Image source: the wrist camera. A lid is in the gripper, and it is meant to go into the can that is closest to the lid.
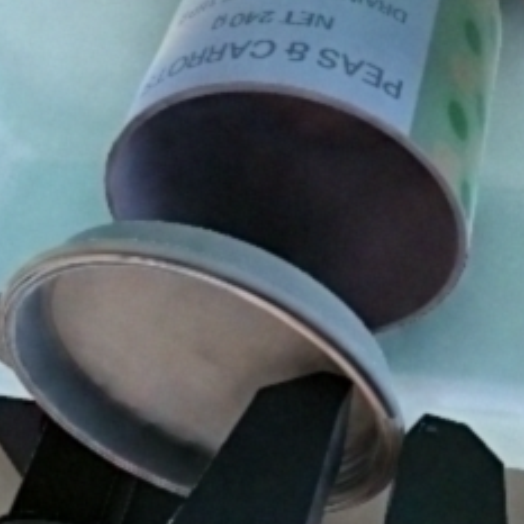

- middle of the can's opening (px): [277, 227]
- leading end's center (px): [208, 353]
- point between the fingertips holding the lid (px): [375, 429]
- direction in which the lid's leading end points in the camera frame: [0.36, -0.72, 0.59]
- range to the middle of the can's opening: 17.3 cm
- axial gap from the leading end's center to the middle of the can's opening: 26.9 mm
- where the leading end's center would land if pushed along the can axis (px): [250, 227]
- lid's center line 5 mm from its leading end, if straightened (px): [200, 379]

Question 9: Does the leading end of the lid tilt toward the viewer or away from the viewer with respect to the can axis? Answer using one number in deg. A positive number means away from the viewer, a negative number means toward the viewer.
1

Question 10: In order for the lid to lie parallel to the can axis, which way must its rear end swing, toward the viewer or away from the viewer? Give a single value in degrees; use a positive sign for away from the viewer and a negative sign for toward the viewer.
1

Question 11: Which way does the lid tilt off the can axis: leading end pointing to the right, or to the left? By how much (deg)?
right, 4 deg

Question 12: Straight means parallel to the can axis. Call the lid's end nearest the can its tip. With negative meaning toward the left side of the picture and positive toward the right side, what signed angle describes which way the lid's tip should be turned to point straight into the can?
-4°

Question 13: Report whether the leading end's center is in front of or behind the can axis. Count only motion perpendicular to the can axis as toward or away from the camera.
behind
